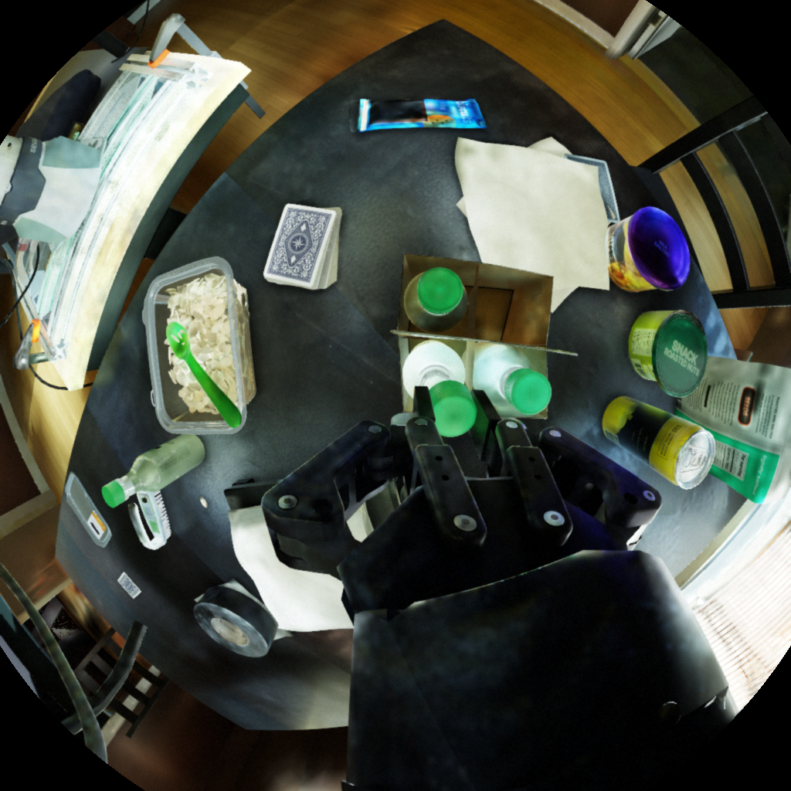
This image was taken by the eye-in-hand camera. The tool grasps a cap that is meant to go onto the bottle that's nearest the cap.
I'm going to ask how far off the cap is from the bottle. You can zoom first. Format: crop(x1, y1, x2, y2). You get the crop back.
crop(390, 330, 490, 430)
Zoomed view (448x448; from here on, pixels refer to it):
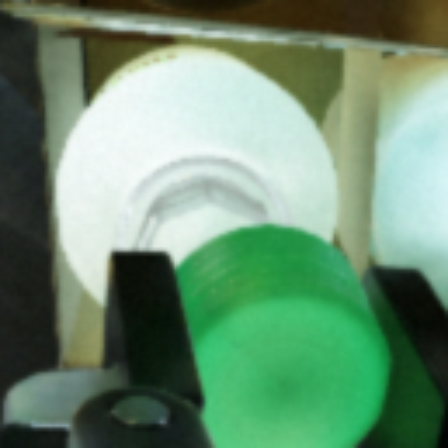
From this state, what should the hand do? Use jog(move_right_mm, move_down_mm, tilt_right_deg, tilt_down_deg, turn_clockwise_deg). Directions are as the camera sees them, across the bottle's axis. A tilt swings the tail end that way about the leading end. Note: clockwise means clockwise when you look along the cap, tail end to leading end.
jog(-5.6, -3.8, -6, -15, 0)
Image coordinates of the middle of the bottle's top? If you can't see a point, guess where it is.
[211, 273]
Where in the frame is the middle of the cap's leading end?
[258, 314]
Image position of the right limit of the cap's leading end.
[360, 311]
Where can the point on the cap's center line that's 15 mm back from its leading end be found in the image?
[278, 376]
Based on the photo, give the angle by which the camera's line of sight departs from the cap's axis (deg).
29°
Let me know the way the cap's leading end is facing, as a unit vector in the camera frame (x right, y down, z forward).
[-0.01, -0.44, 0.90]
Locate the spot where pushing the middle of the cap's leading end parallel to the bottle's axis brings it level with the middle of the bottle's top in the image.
[255, 304]
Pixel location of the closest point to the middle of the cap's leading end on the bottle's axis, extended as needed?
[212, 282]
